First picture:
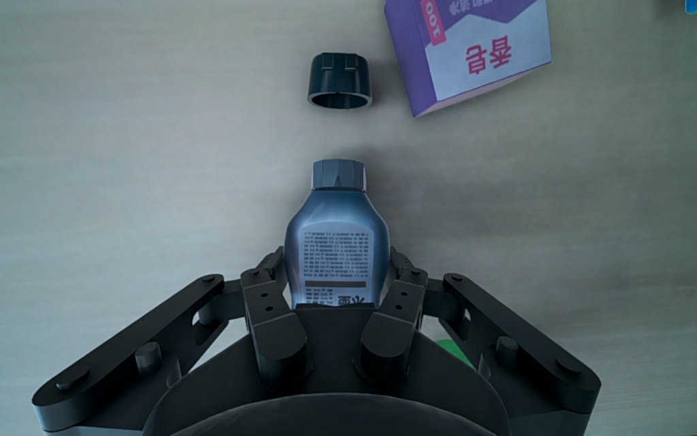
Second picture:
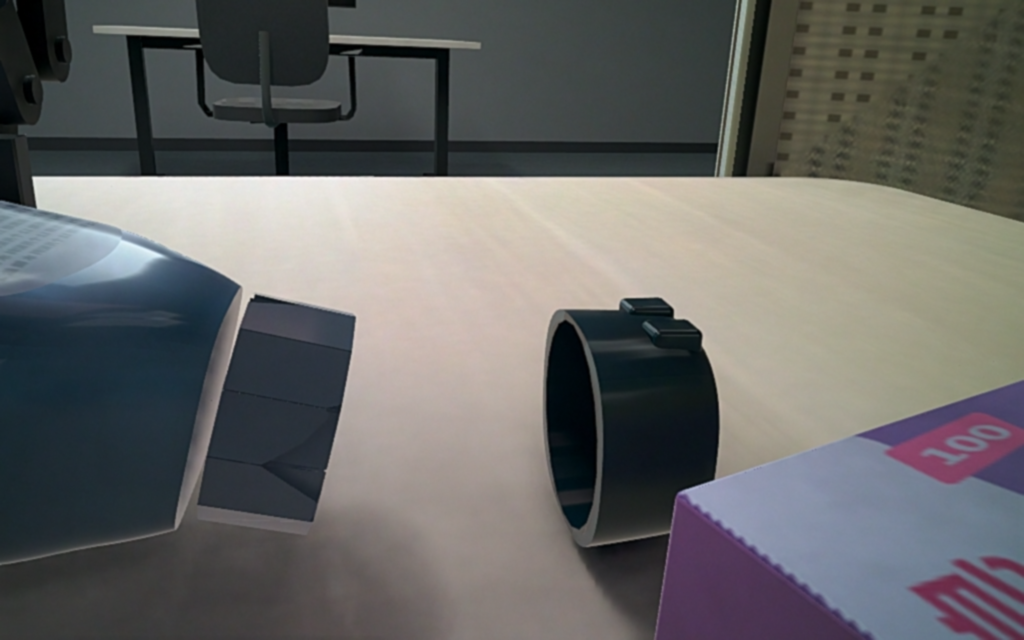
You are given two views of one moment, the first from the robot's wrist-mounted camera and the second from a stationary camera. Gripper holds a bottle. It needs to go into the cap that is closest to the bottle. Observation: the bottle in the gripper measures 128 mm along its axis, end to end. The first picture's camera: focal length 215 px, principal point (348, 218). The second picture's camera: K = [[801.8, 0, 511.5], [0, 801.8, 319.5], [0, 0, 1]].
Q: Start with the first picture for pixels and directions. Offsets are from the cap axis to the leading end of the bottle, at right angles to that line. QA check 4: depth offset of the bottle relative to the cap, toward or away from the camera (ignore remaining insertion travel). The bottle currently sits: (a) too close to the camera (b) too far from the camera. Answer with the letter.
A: a
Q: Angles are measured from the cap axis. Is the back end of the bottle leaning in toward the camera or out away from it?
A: toward
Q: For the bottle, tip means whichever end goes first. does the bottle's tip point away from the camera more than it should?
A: yes
